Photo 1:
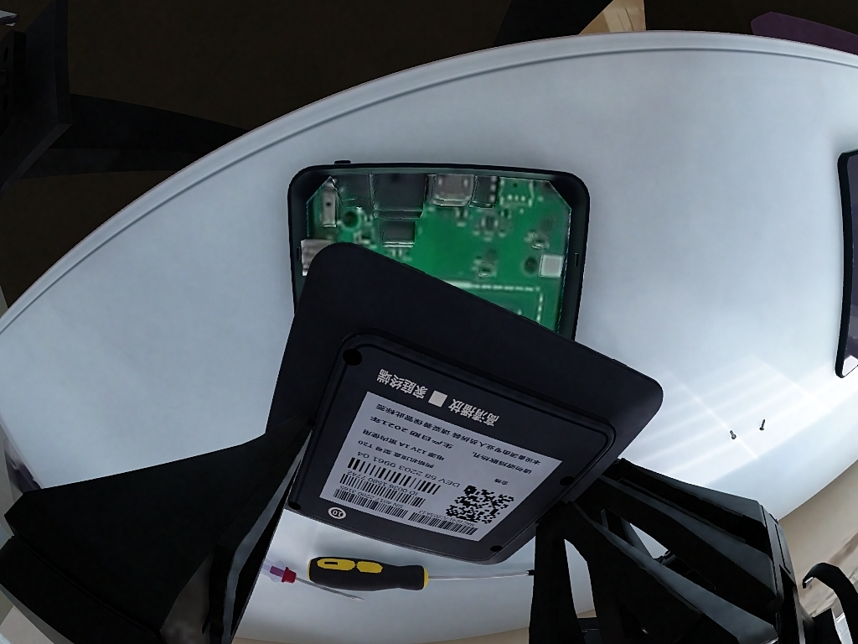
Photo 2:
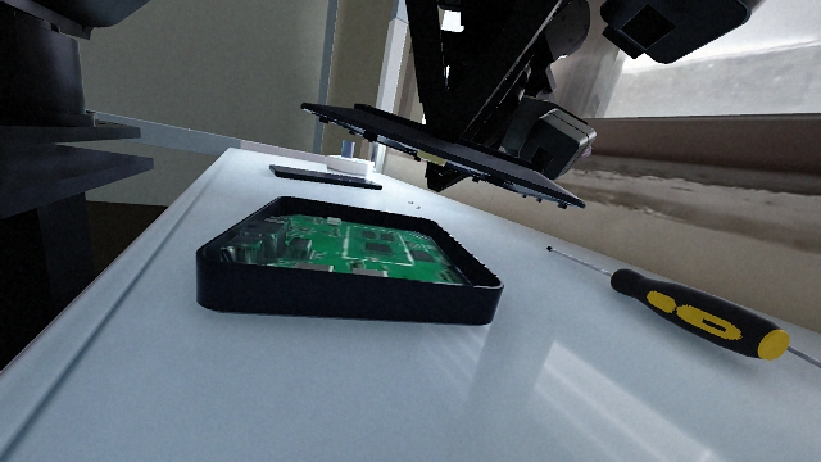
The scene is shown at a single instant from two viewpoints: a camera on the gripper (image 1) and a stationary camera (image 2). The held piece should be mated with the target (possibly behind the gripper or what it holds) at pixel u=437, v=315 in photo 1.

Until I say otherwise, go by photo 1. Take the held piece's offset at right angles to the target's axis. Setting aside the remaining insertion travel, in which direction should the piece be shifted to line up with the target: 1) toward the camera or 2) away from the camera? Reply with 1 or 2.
1

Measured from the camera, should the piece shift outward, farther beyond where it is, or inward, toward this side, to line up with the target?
Inward

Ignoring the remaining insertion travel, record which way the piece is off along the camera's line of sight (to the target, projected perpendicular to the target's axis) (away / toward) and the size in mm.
Away, 33.1 mm

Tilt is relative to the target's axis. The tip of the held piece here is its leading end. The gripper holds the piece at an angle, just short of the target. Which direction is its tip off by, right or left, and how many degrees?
Right, 2 degrees

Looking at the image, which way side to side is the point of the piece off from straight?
Right

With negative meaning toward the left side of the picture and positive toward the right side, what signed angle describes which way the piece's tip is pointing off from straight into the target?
+2°

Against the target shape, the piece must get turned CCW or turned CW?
CCW

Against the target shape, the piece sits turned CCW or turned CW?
CW

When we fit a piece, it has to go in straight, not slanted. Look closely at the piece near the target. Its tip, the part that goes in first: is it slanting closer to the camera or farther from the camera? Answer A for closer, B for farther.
A

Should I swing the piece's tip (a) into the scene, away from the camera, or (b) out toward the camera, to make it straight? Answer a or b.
a

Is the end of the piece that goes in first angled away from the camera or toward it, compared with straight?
toward
